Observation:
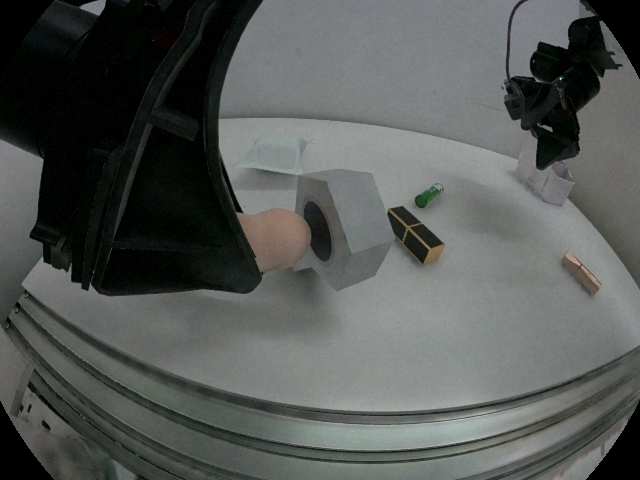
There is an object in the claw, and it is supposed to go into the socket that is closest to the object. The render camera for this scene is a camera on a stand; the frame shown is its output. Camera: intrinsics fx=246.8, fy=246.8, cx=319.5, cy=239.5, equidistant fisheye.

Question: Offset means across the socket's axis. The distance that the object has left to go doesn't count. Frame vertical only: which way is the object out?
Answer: Toward the top
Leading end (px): (309, 230)
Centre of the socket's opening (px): (316, 231)
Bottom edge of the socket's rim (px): (324, 262)
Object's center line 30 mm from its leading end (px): (260, 243)
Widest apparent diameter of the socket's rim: 63 px
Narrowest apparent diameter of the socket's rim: 23 px
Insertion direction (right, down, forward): [0.89, -0.26, 0.37]
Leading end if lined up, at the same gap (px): (310, 233)
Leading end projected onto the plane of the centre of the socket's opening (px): (315, 228)
